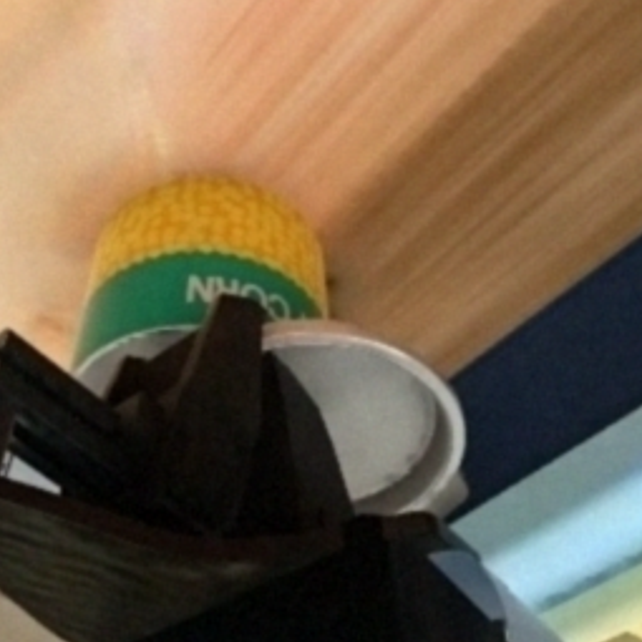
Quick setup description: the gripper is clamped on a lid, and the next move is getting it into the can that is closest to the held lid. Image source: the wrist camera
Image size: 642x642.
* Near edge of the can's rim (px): [193, 330]
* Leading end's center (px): [304, 417]

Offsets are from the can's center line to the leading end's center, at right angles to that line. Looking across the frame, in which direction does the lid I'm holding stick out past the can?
To the right.

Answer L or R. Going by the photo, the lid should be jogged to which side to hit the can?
L

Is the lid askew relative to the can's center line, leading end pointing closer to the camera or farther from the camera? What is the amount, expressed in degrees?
Farther, 4°
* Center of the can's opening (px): [197, 425]
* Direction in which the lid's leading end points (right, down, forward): [0.06, -0.59, 0.81]

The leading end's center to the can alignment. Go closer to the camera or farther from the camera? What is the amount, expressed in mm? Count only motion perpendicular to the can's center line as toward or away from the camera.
Farther, 8 mm
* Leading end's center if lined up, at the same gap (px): [196, 437]
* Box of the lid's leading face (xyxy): [175, 317, 437, 501]
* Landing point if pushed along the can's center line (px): [303, 404]
